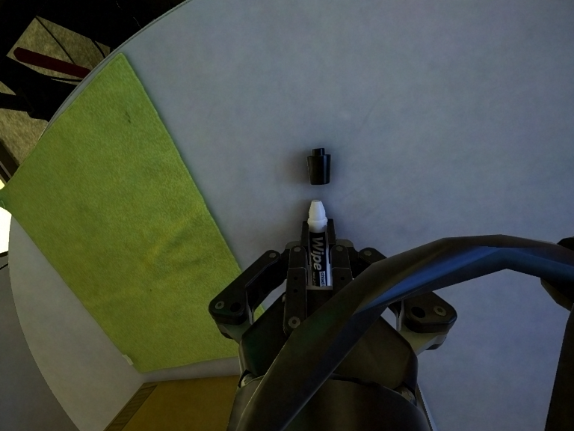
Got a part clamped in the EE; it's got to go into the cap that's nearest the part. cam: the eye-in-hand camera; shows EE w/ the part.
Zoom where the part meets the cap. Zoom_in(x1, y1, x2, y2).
zoom_in(270, 150, 370, 250)
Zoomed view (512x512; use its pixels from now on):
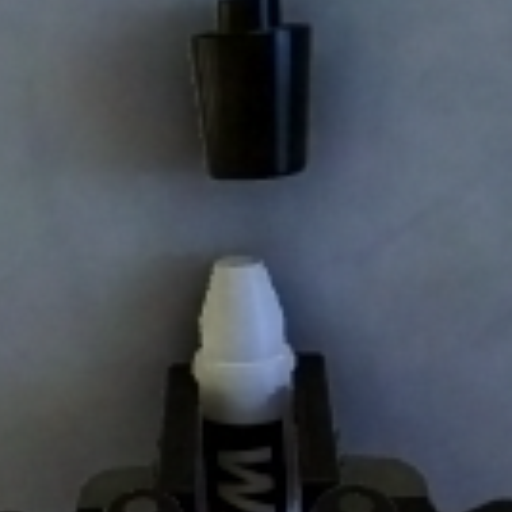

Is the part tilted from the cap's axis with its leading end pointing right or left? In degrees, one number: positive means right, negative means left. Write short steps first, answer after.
Leading end at (238, 261)
30 mm back along its center line: (246, 422)
If it were straight, that would be at (248, 421)
The difference has a component of 1.4 px left
At about 5.58 px/mm, that's 1.4 / 5.58 = 0.3 mm
Its rear end leans asin(0.3 / 30) = 1° that way, so its leading end points right
Answer: 1

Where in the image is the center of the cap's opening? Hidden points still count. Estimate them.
(257, 171)

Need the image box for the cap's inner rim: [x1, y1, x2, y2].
[212, 163, 302, 179]

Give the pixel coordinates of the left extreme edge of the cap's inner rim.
(212, 175)

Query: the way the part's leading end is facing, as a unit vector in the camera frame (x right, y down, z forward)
[-0.09, -0.95, -0.29]

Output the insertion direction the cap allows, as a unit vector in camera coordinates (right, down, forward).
[-0.10, -0.95, -0.31]

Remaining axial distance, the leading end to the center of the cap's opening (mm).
15.7 mm

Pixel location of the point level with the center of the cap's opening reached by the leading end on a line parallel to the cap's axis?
(233, 171)

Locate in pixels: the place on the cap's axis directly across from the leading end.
(261, 263)
